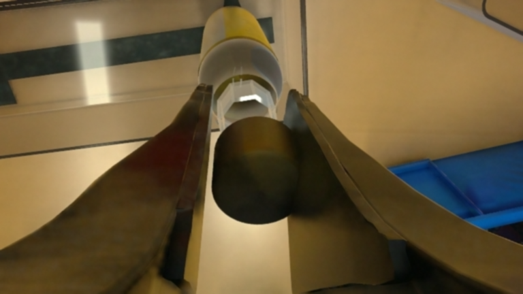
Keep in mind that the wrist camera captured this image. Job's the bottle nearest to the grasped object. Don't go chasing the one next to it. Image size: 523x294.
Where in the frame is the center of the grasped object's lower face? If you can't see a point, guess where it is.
[256, 153]
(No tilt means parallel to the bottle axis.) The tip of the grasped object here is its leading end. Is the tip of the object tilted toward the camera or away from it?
toward
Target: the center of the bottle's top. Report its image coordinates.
[248, 123]
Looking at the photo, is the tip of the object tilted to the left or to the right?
To the right.
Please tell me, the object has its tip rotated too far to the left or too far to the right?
Too far to the right.
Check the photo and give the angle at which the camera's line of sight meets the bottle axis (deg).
25 degrees
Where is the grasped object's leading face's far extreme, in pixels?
[263, 186]
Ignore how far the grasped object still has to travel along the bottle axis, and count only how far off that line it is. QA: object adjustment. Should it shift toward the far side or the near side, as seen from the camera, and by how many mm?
Near side, 5.2 mm
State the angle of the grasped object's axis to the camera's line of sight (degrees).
33 degrees
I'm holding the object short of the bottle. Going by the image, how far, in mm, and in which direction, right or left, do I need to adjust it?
0.9 mm, left
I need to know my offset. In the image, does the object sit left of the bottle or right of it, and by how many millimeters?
Right of it, 0.9 mm
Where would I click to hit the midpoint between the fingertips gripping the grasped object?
[261, 85]
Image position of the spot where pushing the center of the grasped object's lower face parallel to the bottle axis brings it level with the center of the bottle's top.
[253, 136]
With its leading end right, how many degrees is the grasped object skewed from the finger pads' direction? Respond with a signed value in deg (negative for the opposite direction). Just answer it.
-1
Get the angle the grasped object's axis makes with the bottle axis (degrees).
5 degrees
